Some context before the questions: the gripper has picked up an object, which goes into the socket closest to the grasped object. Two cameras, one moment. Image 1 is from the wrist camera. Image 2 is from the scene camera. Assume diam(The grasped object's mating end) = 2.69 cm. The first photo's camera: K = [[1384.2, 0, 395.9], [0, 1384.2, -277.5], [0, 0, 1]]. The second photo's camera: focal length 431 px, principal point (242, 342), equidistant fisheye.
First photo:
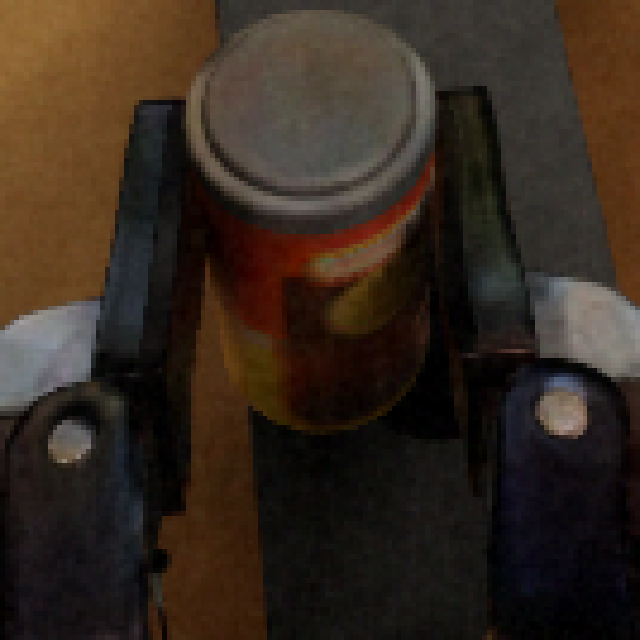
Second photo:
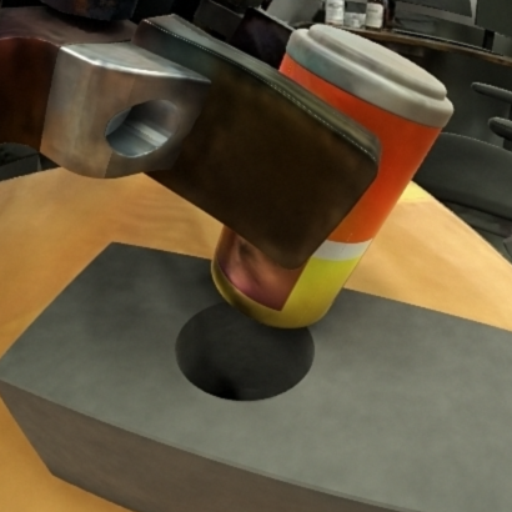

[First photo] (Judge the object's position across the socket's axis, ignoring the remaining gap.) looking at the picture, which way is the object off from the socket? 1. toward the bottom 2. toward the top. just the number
1

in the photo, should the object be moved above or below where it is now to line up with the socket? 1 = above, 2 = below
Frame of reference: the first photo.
1

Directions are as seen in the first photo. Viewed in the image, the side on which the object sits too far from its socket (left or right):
Left

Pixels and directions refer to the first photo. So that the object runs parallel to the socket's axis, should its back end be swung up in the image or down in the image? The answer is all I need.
Down
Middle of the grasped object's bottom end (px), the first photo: (326, 330)
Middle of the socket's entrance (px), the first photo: (436, 327)
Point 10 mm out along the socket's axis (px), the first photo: (440, 313)
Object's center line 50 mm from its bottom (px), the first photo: (310, 99)
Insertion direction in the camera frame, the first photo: [-0.02, 0.55, 0.84]
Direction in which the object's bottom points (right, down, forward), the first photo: [0.00, 0.78, 0.63]
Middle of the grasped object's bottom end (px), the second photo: (271, 280)
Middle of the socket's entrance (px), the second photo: (244, 344)
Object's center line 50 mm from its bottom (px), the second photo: (379, 58)
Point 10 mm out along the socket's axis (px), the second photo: (245, 305)
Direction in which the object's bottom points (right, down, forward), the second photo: [-0.29, 0.59, 0.76]
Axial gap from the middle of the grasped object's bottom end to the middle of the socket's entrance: 5.5 mm
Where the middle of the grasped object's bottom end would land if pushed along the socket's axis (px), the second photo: (270, 300)
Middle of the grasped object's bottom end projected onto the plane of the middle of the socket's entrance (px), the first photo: (327, 337)

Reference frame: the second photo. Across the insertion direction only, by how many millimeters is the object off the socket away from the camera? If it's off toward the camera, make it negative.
+13.9 mm

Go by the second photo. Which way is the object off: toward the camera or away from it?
Away from the camera, 13.9 mm.
